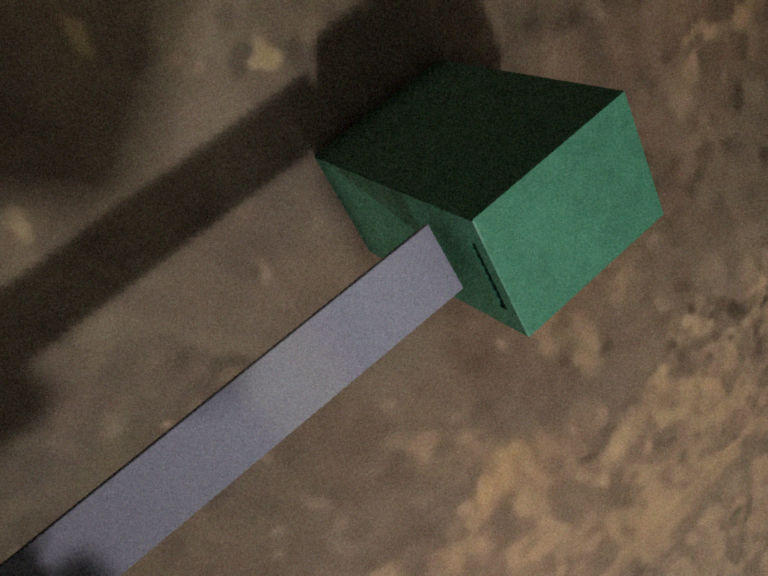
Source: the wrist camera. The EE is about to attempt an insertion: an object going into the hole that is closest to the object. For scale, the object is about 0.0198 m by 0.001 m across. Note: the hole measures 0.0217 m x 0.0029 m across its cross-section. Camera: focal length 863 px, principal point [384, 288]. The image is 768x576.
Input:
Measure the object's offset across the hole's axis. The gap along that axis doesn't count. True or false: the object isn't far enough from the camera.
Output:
False
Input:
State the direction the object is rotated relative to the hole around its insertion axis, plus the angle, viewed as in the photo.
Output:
counterclockwise, 5°
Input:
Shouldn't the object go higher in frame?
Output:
No
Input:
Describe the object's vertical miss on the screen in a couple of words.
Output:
Too far up
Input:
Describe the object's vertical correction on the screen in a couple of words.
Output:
Move it down
